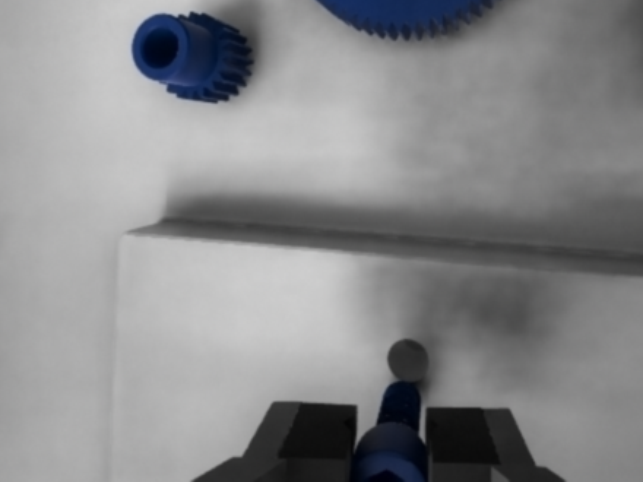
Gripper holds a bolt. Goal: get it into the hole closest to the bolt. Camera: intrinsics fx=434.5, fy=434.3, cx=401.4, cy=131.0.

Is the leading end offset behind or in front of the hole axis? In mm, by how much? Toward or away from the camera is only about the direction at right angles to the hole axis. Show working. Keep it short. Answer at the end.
Leading end at (402, 399), hole at (408, 360)
Gap along the axis ≈ 1.4 mm
Pushed straight in, it lands at (403, 396)
Its miss has a component of 34.3 px away from the viewer
Scale that way ≈ 4.5 px/mm
Offset = 34.3 / 4.5 = 7.6 mm
=> 7.6 mm behind
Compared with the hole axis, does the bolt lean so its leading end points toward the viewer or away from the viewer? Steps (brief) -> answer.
If it were straight, the bolt would be seen about 32° from end-on
It's seen about 27° from end-on
Its tail end leans 32 - 27 = 5° toward the viewer, so its leading end points away from the viewer
=> away
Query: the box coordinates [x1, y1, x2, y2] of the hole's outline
[387, 339, 429, 381]
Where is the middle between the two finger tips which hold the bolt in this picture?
(390, 442)
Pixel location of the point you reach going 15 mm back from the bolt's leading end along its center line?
(395, 443)
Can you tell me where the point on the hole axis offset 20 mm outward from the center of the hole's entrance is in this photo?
(387, 418)
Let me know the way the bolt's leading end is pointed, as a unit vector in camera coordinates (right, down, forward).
[0.08, 0.09, 0.99]
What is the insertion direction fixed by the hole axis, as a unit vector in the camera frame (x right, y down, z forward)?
[0.19, 0.02, 0.98]
